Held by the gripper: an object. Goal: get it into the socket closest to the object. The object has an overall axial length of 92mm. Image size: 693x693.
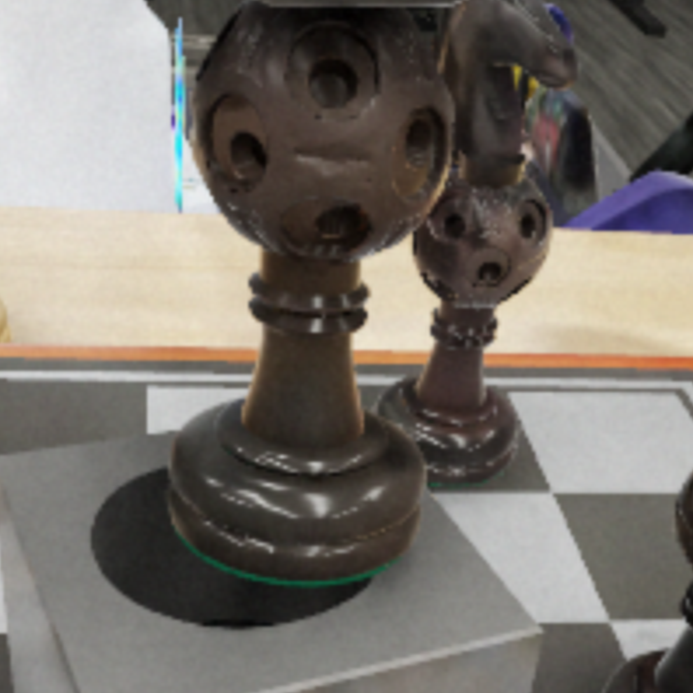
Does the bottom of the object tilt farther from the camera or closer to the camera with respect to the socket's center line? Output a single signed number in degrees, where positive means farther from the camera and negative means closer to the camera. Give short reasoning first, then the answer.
If it were straight, the object would be seen about 54° from end-on
It's seen about 60° from end-on
Its back end leans 60 - 54 = 6° farther from the camera, so its bottom points closer to the camera
Answer: -6

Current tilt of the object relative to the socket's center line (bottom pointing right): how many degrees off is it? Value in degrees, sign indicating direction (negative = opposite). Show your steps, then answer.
Bottom at (293, 524)
50 mm back along its center line: (331, 83)
If it were straight, that would be at (322, 96)
The difference has a component of 9.6 px right
At about 10.42 px/mm, that's 9.6 / 10.42 = 0.9 mm
Its back end leans asin(0.9 / 50) = 1° that way, so its bottom points left
Answer: -1

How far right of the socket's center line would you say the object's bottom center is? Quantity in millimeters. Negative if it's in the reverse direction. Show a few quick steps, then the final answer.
Bottom at (293, 524), socket at (239, 534)
Gap along the axis ≈ 0.9 mm
Pushed straight in, it lands at (292, 530)
Its miss has a component of 53.4 px right
Scale that way ≈ 8.46 px/mm
Offset = 53.4 / 8.46 = 6.3 mm
Answer: 6.3
